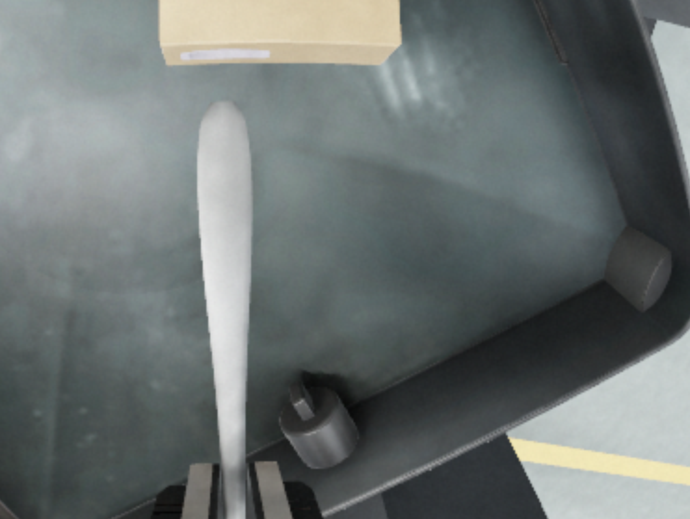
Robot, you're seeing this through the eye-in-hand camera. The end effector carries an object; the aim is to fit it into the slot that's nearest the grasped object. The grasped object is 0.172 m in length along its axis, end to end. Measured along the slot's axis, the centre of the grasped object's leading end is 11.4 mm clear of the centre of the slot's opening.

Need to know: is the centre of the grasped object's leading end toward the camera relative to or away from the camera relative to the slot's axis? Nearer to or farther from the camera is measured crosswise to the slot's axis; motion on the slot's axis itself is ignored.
Toward
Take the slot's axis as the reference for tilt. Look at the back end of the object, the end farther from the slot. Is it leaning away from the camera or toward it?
Away
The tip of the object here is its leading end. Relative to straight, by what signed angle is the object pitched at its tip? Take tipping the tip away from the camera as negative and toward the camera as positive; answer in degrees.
+5°
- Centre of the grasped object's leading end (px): (222,101)
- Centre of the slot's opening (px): (225,53)
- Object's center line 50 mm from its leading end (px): (228,341)
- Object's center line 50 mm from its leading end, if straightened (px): (229,345)
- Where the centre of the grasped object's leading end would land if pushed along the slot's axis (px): (221,48)
